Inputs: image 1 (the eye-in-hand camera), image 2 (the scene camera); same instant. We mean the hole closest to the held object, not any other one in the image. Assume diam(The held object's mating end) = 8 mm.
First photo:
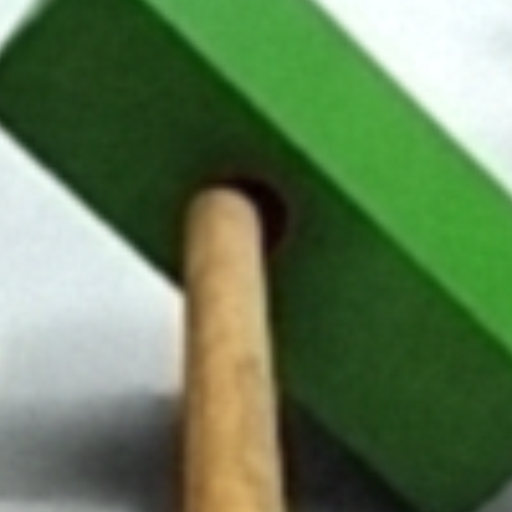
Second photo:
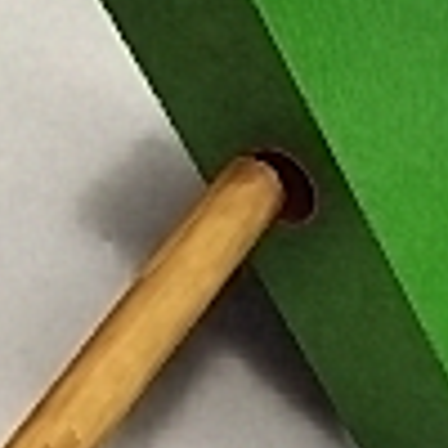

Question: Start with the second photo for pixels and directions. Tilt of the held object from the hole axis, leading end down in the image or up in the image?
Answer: up
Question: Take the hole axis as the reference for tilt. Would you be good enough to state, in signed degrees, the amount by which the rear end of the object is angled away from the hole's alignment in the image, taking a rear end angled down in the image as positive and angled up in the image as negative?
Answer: +7°
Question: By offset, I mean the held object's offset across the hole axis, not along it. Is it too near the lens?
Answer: No
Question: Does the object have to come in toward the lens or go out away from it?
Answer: in
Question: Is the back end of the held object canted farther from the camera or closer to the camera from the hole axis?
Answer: closer
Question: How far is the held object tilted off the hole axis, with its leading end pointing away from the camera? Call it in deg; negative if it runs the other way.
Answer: +3
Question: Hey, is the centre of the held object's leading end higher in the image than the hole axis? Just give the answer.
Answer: yes
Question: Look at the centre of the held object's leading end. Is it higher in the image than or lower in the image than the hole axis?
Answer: higher
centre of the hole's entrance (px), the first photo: x=244, y=218
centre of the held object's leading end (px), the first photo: x=221, y=219
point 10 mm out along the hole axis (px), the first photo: x=234, y=252
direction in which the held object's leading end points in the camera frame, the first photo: [-0.03, -0.51, 0.86]
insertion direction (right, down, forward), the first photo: [0.09, -0.51, 0.86]
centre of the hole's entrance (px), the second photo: x=279, y=186
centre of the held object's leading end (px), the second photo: x=259, y=179
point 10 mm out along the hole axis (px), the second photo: x=226, y=238
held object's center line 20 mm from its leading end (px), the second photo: x=168, y=296
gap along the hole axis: 1 mm
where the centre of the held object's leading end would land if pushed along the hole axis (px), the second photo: x=263, y=176
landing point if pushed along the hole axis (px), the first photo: x=221, y=217
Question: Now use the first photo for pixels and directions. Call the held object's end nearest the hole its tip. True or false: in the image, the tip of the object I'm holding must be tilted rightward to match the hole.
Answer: True
